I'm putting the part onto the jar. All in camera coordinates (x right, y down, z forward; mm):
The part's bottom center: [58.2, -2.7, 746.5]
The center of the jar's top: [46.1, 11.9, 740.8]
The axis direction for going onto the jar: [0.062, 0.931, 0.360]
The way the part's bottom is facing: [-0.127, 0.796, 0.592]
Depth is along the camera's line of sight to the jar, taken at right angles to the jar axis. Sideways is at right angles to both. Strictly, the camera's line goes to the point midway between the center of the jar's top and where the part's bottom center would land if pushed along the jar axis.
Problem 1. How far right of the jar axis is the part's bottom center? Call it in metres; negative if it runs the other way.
0.0122
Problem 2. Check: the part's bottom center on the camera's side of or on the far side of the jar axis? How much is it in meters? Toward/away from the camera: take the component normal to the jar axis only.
Far side, 0.0112 m
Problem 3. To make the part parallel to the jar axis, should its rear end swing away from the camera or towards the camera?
Away
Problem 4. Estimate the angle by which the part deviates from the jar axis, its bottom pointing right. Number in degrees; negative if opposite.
-11.5
